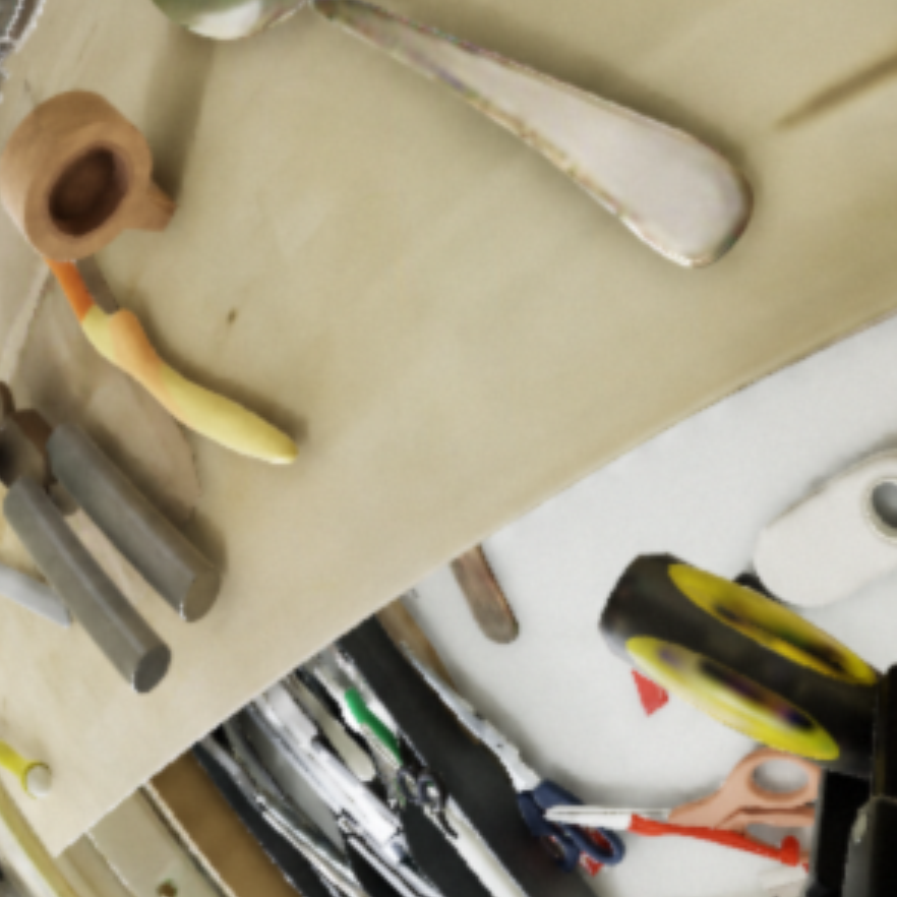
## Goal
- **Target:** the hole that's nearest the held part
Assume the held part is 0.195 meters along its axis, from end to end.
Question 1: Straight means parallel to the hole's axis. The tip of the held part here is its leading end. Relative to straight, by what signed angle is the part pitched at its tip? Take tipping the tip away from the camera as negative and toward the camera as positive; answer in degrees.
-6°
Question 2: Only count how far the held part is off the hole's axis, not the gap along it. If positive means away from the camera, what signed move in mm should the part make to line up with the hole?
-16.0 mm
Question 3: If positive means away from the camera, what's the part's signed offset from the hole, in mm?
+16.0 mm
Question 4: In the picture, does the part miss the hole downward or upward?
It misses upward in the picture.
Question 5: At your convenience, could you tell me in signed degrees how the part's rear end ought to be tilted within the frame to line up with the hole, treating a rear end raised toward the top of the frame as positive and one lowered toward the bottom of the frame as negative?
-9°
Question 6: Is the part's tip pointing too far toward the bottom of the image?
Yes
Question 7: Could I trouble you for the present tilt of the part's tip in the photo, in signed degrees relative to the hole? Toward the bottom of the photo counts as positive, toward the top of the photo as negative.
+9°
